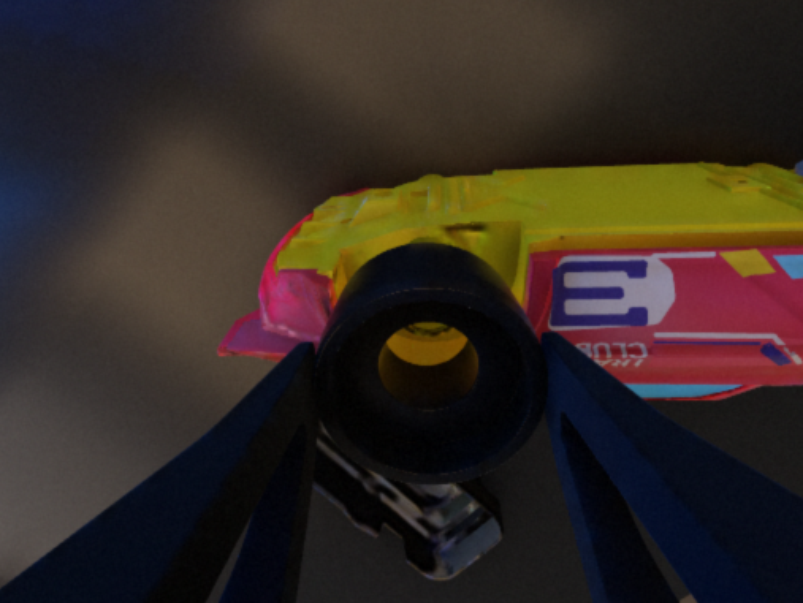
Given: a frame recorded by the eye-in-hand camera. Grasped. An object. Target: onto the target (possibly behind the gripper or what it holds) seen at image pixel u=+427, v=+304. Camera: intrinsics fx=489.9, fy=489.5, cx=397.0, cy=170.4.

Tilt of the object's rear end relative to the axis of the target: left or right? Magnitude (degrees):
Right, 3°

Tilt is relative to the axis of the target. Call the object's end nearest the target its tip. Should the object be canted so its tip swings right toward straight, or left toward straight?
Right

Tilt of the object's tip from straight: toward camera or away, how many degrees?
Toward, 2°

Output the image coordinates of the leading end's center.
[425, 326]

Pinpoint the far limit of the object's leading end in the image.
[421, 403]

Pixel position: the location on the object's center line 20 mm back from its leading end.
[429, 382]

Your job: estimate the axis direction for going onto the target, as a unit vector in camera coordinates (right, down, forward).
[0.08, -0.22, 0.97]

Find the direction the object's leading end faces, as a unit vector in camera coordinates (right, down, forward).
[0.02, -0.26, 0.97]

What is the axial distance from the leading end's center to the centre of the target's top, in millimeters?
10.7 mm

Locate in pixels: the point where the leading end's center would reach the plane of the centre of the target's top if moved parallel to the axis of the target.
[427, 304]
